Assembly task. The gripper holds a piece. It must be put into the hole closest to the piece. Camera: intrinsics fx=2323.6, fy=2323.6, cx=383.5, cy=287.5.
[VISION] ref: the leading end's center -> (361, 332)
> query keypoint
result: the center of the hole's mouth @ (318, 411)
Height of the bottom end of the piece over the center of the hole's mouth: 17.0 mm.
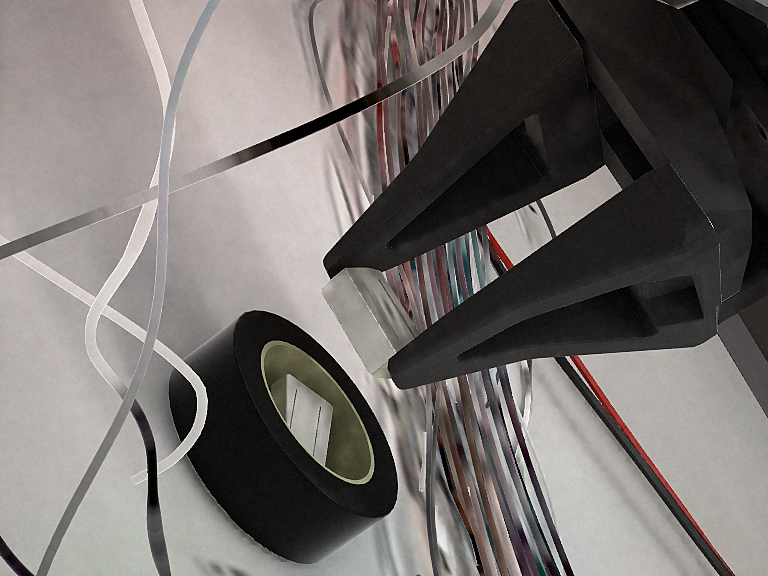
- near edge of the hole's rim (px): (292, 431)
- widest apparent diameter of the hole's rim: 160 px
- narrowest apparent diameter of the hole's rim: 63 px
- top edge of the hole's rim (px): (271, 346)
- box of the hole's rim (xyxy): [264, 345, 371, 478]
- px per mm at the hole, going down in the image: 4.3
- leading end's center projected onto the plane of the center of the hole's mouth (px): (307, 372)
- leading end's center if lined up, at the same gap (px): (374, 371)
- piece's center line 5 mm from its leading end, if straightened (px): (378, 320)

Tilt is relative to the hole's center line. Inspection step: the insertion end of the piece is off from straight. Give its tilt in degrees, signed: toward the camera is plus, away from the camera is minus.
1.8°

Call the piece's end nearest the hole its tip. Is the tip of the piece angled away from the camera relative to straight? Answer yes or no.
no

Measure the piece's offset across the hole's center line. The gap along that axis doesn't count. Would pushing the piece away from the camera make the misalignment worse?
Yes

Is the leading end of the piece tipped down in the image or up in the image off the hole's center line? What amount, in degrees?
2.6 degrees down

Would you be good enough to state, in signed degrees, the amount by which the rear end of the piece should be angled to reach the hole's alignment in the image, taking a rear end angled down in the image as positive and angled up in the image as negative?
+2.6°
